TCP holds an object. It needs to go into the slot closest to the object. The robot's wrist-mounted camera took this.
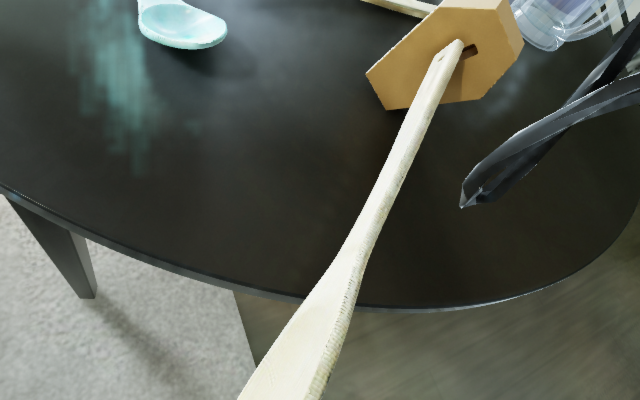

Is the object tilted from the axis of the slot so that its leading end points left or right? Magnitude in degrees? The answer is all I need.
4.0° left
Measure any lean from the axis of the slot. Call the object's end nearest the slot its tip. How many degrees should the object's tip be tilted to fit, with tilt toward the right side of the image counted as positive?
4.0°
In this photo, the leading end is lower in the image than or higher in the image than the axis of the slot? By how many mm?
4.2 mm higher
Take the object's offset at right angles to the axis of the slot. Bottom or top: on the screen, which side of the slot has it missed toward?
top
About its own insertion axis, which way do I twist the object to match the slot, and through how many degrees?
Clockwise, through 12.8 degrees.
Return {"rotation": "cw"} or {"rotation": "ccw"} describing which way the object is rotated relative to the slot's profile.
{"rotation": "ccw"}
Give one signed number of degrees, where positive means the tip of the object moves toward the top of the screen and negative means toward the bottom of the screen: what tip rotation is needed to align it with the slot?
-7.7
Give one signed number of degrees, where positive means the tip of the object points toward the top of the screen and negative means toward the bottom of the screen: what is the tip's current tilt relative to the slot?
7.7
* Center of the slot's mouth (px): (460, 55)
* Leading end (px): (449, 49)
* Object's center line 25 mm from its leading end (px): (440, 68)
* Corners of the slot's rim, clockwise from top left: (442, 57), (474, 42), (479, 53), (447, 67)
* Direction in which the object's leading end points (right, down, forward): [0.45, -0.75, 0.49]
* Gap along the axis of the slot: 3.7 mm
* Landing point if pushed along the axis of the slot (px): (451, 47)
